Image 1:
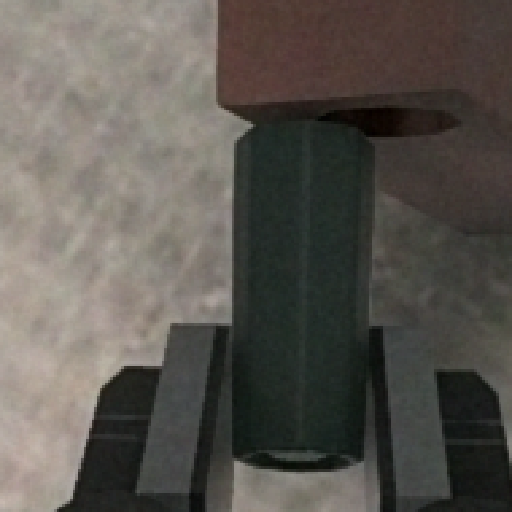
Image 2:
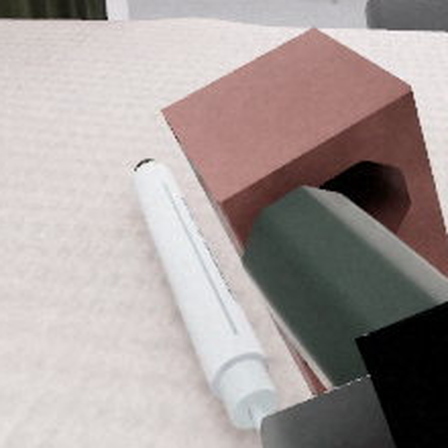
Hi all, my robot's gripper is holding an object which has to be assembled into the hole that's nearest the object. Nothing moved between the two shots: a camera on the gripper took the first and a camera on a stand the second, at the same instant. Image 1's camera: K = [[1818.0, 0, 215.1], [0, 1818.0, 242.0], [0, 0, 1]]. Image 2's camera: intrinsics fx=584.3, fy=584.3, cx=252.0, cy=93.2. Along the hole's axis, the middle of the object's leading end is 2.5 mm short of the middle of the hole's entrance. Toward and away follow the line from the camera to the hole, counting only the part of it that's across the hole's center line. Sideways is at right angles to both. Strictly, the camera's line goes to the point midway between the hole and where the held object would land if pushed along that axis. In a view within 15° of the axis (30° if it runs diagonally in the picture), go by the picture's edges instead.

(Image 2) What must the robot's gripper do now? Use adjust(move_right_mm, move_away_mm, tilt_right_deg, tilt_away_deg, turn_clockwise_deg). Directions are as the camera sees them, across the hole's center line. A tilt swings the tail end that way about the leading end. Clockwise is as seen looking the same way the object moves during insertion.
adjust(7.6, 5.5, -5, 8, 0)
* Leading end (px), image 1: (304, 143)
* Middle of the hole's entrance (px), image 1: (387, 122)
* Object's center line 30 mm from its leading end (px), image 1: (299, 401)
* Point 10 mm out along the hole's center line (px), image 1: (386, 209)
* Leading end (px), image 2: (301, 245)
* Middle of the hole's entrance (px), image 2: (356, 217)
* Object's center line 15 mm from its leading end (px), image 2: (369, 316)
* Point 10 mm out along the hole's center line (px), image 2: (402, 265)
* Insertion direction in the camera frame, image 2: [-0.39, -0.38, 0.84]
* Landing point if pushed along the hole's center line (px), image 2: (292, 233)
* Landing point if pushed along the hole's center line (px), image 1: (304, 121)

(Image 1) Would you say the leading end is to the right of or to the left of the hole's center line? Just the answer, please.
Left

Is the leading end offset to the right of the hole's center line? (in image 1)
No
